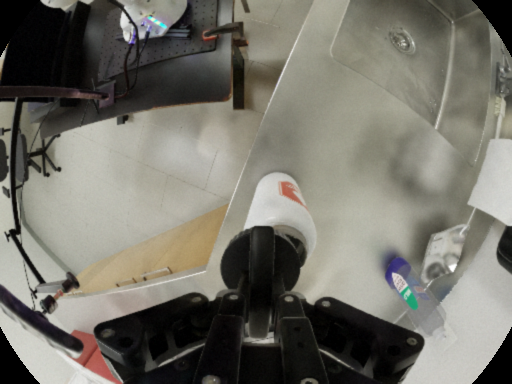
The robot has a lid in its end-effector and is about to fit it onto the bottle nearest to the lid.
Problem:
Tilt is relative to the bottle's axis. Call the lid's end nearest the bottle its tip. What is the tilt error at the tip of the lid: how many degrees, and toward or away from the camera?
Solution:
15° away from the camera

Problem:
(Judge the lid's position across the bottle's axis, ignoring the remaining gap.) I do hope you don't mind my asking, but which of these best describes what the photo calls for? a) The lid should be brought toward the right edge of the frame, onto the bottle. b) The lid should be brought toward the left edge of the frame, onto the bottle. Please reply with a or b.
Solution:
a

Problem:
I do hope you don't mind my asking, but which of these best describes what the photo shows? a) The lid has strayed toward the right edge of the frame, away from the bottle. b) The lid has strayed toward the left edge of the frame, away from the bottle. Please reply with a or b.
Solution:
b

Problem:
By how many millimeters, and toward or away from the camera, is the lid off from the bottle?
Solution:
8.9 mm toward the camera.

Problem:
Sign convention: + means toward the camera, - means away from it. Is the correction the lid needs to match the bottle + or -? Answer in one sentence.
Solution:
The correction is -.

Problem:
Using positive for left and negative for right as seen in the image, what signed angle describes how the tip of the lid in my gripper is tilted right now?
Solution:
4°
